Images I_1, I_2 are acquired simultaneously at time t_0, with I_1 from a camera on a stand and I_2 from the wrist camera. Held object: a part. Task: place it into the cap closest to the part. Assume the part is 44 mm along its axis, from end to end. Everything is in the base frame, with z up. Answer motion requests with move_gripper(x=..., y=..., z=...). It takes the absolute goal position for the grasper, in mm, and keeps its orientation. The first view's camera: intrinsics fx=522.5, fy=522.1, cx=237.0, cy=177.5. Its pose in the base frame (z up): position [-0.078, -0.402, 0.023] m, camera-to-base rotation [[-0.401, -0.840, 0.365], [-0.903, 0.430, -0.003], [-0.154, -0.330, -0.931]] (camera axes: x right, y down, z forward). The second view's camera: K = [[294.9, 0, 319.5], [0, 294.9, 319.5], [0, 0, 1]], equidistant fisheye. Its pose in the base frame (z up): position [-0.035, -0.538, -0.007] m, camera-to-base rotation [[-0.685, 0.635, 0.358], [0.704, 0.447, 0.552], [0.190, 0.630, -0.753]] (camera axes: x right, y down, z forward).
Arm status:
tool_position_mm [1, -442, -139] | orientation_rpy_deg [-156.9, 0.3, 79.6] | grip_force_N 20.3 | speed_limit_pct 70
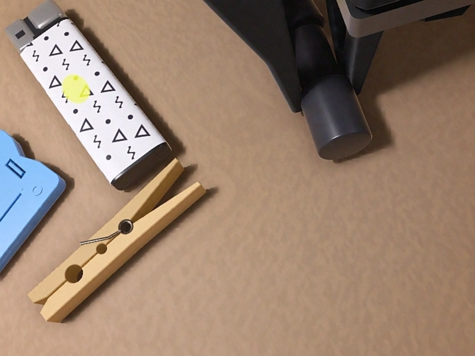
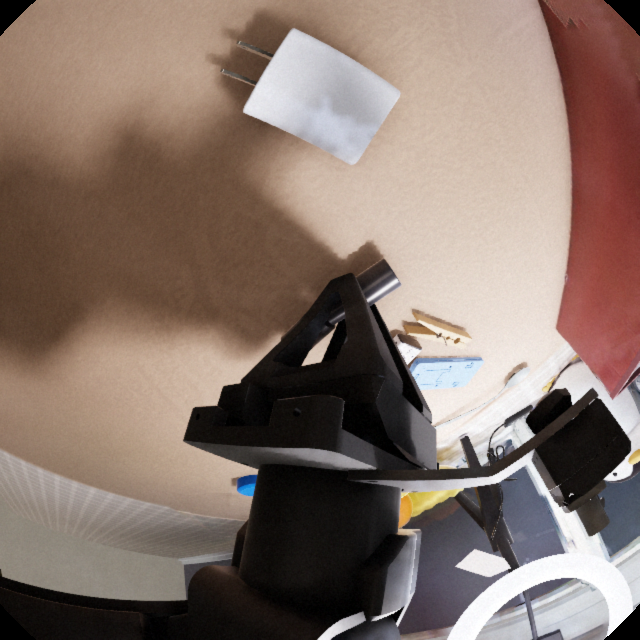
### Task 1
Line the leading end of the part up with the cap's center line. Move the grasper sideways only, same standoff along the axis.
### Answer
move_gripper(x=1, y=-442, z=-139)
